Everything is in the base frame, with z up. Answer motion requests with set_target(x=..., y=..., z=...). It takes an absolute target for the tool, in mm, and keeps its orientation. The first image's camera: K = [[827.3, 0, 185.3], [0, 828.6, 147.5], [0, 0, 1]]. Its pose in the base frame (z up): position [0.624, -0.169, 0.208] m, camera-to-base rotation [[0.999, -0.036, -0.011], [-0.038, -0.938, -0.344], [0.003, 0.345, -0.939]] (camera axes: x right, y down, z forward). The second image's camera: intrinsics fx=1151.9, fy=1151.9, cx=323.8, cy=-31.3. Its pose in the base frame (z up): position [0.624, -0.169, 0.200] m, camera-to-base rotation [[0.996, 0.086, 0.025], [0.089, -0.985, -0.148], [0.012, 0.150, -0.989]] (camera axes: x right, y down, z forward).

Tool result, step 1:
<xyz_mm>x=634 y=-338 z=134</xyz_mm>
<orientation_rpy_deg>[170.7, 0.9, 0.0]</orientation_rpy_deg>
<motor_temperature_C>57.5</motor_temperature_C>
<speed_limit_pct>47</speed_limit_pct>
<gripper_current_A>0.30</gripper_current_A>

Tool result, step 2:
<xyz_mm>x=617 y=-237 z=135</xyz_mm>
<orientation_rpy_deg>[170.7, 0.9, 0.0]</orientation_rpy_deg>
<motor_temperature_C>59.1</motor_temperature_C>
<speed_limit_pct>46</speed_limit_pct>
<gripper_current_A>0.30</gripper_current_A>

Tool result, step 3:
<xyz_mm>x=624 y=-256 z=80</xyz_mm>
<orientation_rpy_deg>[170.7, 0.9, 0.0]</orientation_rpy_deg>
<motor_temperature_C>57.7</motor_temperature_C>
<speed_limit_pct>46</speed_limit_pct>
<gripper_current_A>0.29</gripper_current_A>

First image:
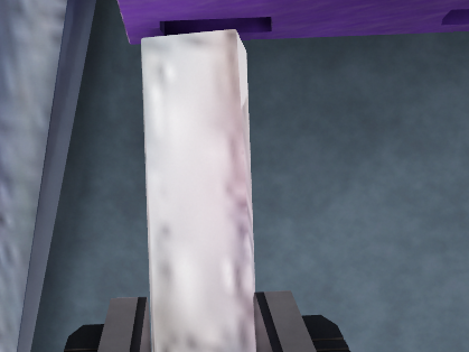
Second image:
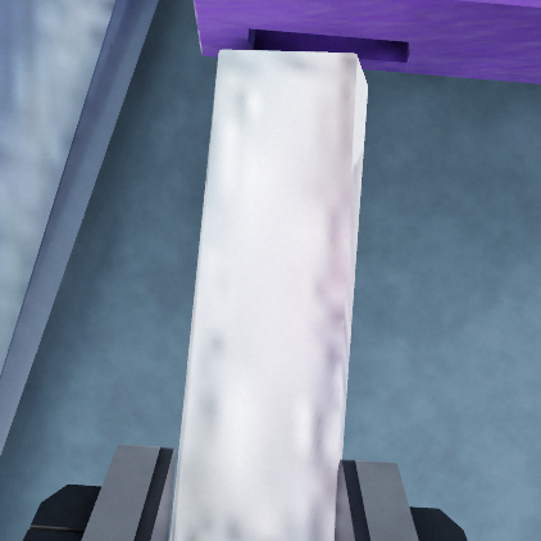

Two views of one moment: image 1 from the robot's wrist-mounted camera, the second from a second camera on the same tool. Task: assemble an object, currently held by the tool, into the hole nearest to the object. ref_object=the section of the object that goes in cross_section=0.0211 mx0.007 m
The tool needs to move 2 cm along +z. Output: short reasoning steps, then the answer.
Now at x=624 y=-256 z=80
Move by x=0 y=0 z=20
x: 624 + 0 = 624
y: -256 + 0 = -256
z: 80 + 20 = 100
Answer: set_target(x=624, y=-256, z=100)
